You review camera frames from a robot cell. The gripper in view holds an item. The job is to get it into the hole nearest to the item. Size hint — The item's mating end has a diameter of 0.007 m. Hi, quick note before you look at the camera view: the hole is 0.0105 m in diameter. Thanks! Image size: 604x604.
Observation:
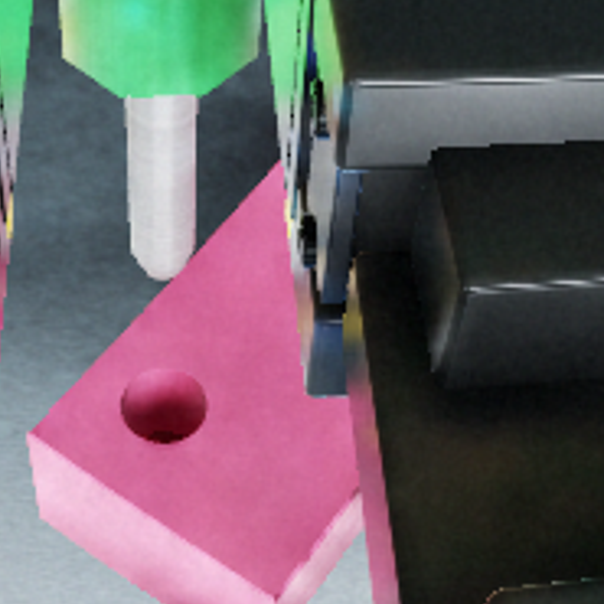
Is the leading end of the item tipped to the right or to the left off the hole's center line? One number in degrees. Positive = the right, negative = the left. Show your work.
Leading end at x=162, y=266
30 mm back along its center line: x=160, y=72
If it were straight, that would be at x=166, y=88
The difference has a component of 5.6 px to the left
At about 10.35 px/mm, that's 5.6 / 10.35 = 0.5 mm
Its rear end leans asin(0.5 / 30) = 1° that way, so its leading end points to the right
=> +1
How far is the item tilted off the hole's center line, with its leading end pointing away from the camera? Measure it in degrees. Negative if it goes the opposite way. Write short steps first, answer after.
If it were straight, the item would be seen about 35° from end-on
It's seen about 39° from end-on
Its rear end leans 39 - 35 = 4° further from the camera, so its leading end points nearer to the camera
=> -4
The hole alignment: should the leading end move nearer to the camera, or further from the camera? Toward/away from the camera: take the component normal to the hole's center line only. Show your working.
Leading end at x=162, y=266, hole at x=163, y=405
Gap along the axis ≈ 16.9 mm
Pushed straight in, it lands at x=160, y=343
Its miss has a component of 62.2 px further from the camera
Scale that way ≈ 7.0 px/mm
Offset = 62.2 / 7.0 = 8.9 mm
=> Nearer
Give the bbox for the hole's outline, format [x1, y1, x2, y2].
[120, 368, 207, 443]
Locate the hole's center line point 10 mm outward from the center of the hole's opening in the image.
x=165, y=364
